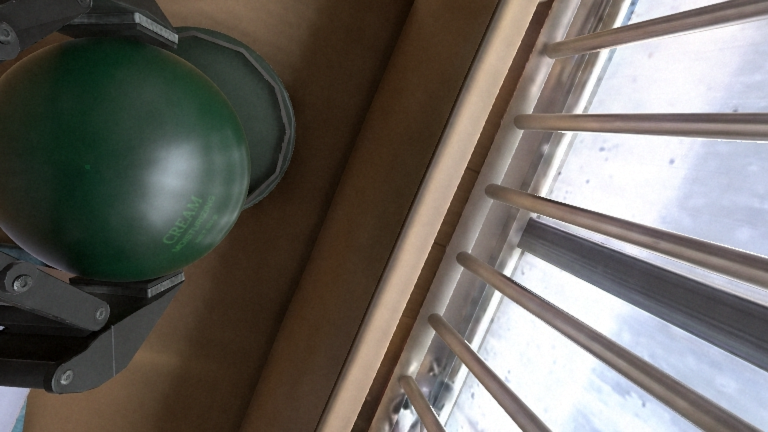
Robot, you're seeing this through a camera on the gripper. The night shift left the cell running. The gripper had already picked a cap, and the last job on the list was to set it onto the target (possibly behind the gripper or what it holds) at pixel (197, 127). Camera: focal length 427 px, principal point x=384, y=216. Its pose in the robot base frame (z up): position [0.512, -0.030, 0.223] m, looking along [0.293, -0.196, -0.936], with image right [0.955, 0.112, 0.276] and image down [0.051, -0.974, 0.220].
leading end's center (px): x=127, y=163
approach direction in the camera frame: [-0.28, -0.22, 0.94]
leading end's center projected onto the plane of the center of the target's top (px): x=148, y=156
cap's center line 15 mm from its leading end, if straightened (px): x=112, y=169
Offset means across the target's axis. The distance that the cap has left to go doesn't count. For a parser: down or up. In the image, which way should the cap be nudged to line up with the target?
up
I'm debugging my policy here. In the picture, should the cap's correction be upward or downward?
Upward
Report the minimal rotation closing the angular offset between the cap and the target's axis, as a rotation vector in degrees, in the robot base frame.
[5, 3, 0]
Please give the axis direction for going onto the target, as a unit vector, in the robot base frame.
[0.00, 0.00, -1.00]
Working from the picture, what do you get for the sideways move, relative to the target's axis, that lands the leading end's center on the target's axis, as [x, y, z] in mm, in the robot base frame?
[17.1, 12.6, 0.0]
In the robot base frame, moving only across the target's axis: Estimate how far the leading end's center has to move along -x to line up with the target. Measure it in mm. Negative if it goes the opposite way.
-17.1
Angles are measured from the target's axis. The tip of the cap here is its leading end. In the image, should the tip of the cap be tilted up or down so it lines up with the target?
up
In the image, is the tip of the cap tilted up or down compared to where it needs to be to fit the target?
down
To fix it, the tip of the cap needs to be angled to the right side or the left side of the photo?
It needs to be angled to the left side.
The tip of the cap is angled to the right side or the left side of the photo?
It is angled to the right side.
